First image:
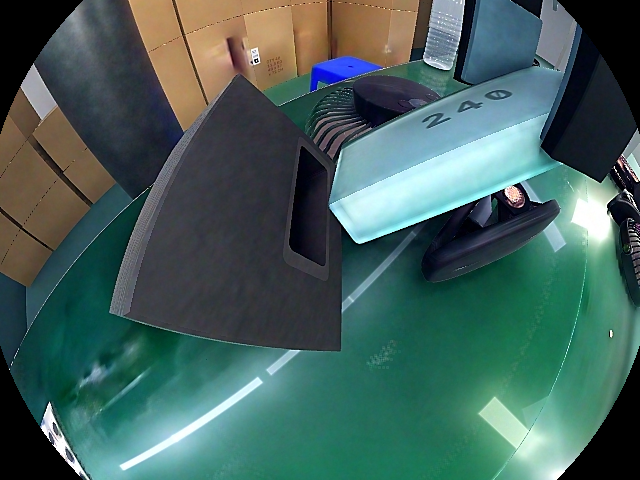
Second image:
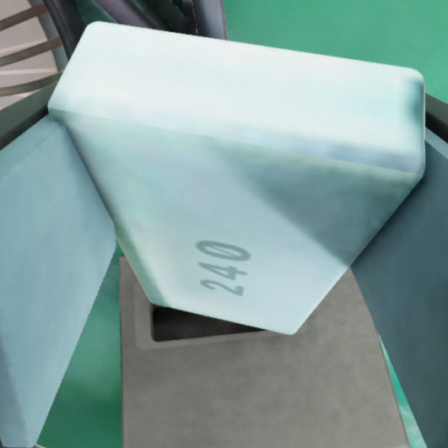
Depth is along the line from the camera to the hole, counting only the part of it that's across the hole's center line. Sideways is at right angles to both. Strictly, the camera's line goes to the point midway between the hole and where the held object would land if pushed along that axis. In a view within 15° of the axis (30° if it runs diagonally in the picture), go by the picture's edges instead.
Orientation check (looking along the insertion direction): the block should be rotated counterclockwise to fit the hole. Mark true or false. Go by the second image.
True
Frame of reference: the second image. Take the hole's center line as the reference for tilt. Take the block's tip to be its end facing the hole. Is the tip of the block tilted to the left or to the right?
The tip is tilted to the right.
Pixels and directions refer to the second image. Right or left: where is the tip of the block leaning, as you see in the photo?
right
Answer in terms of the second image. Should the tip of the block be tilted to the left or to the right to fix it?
The tip should be tilted to the left.
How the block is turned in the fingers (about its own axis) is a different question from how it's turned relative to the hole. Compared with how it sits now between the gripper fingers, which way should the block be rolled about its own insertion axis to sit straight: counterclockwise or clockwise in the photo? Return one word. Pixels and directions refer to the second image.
counterclockwise
